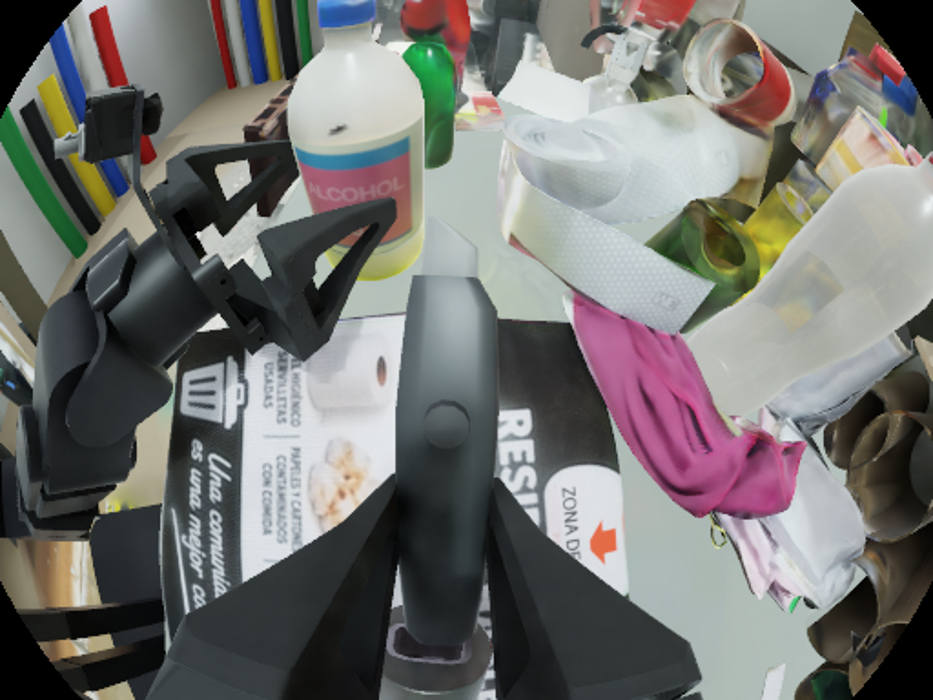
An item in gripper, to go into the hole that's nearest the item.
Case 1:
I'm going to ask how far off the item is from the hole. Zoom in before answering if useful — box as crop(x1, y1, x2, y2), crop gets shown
crop(280, 360, 620, 700)
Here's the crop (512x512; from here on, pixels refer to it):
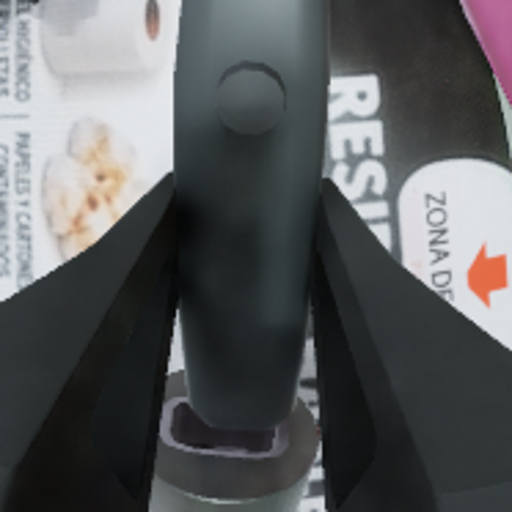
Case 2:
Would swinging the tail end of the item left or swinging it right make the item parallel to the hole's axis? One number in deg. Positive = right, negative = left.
5
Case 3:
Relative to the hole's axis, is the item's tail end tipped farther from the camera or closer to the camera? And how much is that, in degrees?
0 degrees
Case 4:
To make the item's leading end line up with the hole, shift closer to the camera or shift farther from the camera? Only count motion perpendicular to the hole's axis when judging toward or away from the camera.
closer
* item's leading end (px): [241, 416]
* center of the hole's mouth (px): [224, 426]
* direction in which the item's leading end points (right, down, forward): [-0.05, 0.99, 0.09]
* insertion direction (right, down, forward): [-0.13, 0.99, 0.10]
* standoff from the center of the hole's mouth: 2 mm
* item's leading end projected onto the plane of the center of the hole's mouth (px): [240, 421]
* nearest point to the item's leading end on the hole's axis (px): [225, 421]
